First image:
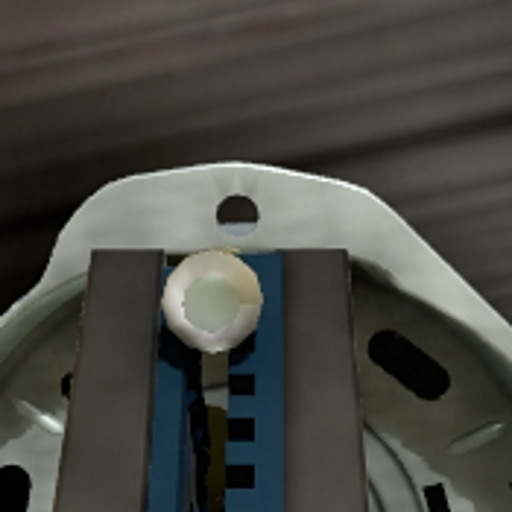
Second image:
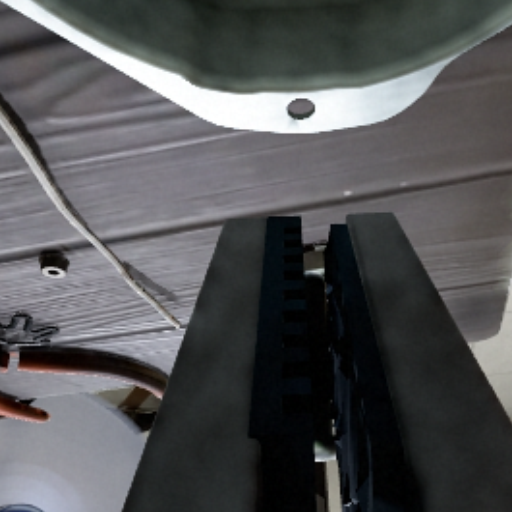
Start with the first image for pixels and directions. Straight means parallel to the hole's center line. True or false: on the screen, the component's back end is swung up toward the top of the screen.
True
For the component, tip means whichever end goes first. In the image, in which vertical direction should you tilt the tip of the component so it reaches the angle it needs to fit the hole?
Up
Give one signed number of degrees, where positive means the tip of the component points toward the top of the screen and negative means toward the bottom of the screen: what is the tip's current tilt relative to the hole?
-5.2
